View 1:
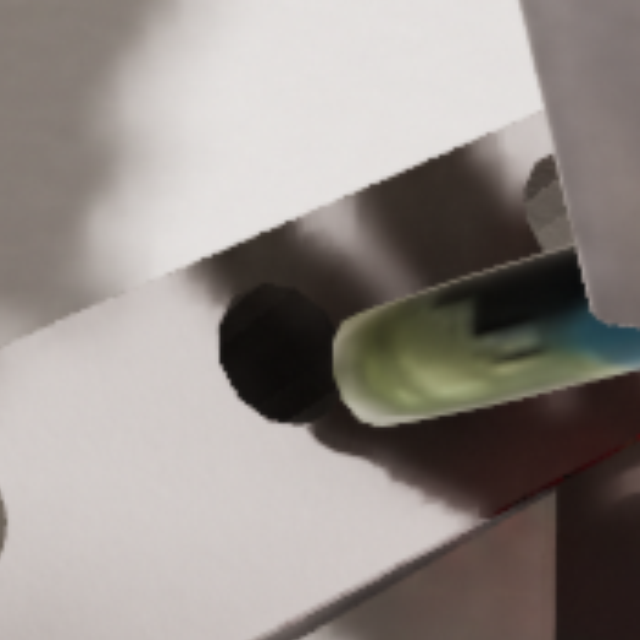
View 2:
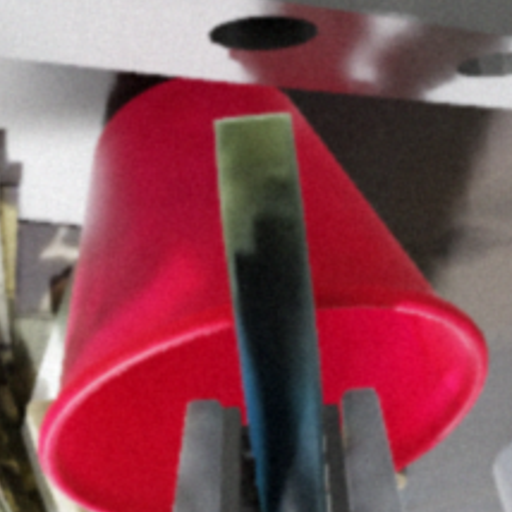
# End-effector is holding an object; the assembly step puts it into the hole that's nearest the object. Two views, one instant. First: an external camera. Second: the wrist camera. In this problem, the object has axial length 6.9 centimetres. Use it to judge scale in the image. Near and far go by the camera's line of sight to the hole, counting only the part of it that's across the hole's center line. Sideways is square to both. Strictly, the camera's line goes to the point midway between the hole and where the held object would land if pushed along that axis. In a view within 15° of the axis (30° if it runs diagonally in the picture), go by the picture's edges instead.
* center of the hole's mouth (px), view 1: (282,354)
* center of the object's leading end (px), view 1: (369,370)
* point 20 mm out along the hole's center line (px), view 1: (400,267)
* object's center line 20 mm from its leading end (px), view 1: (561,318)
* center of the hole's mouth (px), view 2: (263,34)
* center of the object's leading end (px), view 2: (252,117)
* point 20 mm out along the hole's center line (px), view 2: (268,206)
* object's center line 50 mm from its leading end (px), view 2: (294,491)
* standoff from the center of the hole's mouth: 0.0086 m
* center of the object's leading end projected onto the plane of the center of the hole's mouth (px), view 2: (250,48)
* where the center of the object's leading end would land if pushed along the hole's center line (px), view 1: (320,403)
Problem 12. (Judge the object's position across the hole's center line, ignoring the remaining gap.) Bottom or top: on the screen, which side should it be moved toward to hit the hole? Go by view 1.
top
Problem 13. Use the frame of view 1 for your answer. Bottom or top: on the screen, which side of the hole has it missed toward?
bottom
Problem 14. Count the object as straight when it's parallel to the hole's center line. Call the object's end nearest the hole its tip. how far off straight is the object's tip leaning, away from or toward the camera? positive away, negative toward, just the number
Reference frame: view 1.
-10°
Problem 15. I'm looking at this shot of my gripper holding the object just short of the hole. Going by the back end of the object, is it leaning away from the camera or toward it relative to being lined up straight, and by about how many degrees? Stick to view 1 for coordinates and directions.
Away from the camera, 10°
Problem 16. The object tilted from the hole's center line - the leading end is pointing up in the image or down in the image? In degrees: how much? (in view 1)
up, 15°
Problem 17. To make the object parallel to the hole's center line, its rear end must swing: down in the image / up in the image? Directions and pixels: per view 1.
up
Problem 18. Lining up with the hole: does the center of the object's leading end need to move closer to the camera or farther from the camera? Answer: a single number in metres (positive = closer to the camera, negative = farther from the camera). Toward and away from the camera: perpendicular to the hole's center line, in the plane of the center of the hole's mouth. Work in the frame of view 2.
0.0052
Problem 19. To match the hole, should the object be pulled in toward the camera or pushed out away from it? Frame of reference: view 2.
Pulled in
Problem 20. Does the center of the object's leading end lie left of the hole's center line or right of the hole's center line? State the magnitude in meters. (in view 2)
left, 0.0015 m
